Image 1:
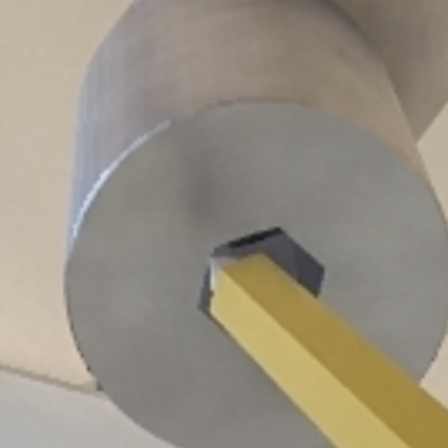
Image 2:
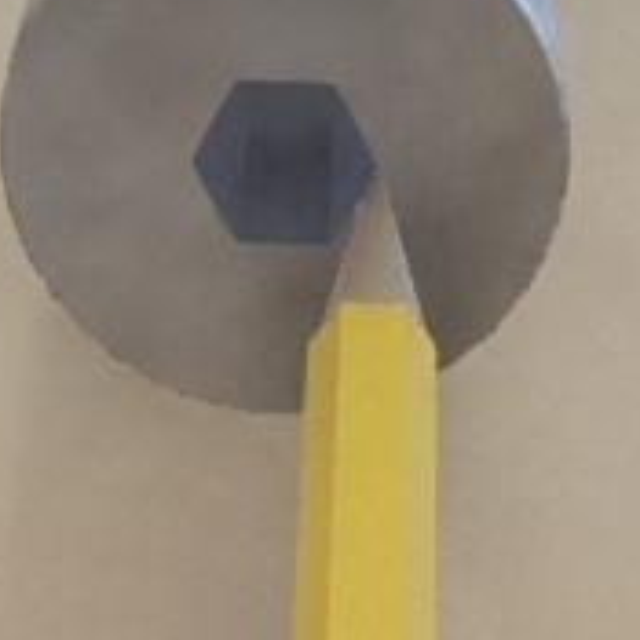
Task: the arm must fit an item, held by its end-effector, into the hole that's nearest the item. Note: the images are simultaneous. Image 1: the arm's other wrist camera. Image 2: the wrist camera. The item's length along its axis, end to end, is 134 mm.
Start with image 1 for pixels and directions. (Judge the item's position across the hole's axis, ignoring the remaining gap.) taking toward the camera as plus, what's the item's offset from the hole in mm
+4.5 mm
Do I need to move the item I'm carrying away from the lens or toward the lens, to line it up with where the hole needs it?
I need to move it away from the lens.
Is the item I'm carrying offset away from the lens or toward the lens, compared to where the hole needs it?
It's offset toward the lens.
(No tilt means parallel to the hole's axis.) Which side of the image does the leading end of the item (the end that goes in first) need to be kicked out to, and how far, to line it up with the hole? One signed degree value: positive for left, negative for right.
-10.6°
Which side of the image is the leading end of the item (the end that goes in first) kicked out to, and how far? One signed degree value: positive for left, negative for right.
10.6°
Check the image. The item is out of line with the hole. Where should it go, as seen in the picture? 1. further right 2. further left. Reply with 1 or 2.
1
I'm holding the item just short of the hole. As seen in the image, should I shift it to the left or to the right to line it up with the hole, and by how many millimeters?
To the right, 4.1 mm
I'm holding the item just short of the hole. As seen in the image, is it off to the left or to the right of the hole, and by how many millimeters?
To the left, 4.1 mm
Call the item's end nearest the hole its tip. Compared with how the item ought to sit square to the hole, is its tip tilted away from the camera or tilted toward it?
Away from the camera
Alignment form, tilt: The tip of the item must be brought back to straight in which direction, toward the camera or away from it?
The tip must be brought back 8.0° toward the camera.
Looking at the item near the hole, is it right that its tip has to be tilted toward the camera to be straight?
Yes
